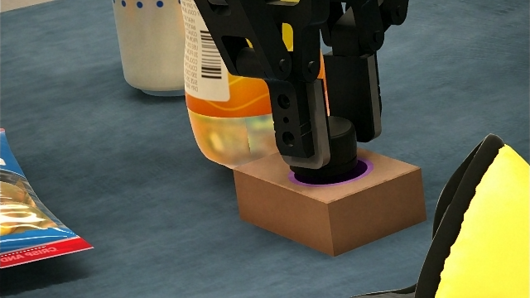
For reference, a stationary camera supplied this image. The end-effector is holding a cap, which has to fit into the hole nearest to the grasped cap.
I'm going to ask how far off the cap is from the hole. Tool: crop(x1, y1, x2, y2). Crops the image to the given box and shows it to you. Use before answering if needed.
crop(260, 100, 420, 260)
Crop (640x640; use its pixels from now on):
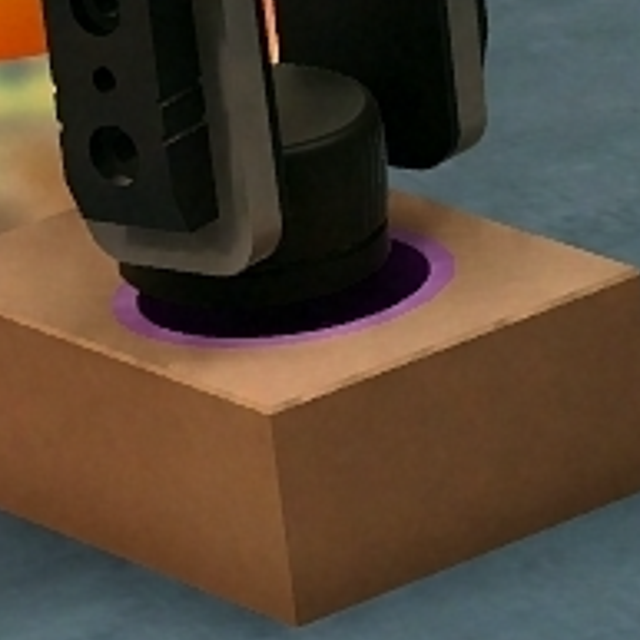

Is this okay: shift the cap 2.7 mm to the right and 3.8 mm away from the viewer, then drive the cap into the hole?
Not yet. That move goes the wrong way. Tilt the cap's top 3 degrees to the left and 2 degrees away from the viewer, pivoting on its lower end. Shift the cap 2.7 mm to the right and 3.8 mm toward the viewer. Then guide it straight in.
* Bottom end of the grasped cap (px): (254, 258)
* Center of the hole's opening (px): (283, 284)
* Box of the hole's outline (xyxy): [136, 232, 430, 338]
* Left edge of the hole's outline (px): (136, 303)
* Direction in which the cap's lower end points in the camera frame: [0.09, 0.93, 0.36]
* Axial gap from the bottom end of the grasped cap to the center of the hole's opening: 1.9 mm
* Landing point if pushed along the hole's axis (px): (256, 275)
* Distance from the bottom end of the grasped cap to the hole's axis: 4.7 mm
